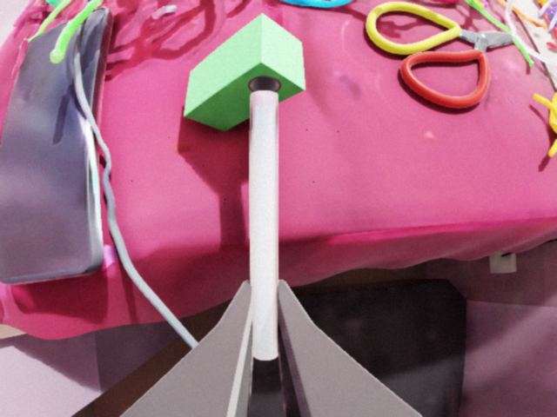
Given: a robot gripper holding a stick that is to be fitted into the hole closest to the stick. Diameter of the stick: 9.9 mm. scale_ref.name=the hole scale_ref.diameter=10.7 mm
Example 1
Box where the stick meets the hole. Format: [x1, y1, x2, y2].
[150, 30, 320, 200]
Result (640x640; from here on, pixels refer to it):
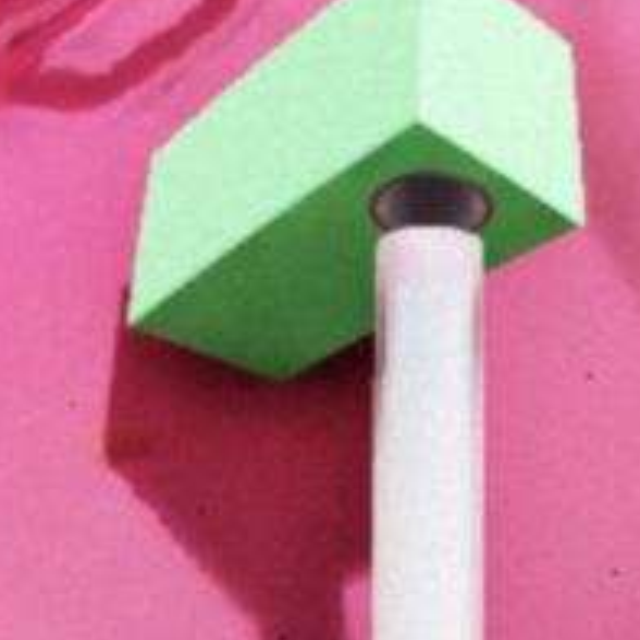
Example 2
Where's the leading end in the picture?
x=429, y=244
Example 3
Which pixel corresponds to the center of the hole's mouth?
x=430, y=208
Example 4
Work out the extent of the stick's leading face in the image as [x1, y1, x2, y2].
[377, 226, 482, 261]
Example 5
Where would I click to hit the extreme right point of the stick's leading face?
x=481, y=245
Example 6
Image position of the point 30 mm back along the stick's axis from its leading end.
x=428, y=556
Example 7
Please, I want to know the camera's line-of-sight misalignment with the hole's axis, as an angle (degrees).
54°
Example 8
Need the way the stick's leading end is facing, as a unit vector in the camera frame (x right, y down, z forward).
[0.00, -1.00, -0.04]
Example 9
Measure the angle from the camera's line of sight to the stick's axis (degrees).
70°
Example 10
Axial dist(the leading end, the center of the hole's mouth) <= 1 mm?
No
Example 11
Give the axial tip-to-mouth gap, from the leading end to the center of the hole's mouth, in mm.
5.6 mm
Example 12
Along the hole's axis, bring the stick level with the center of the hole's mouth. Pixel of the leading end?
x=430, y=198
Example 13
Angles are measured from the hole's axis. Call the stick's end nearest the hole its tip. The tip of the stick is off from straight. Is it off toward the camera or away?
toward
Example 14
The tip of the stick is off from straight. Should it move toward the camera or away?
away
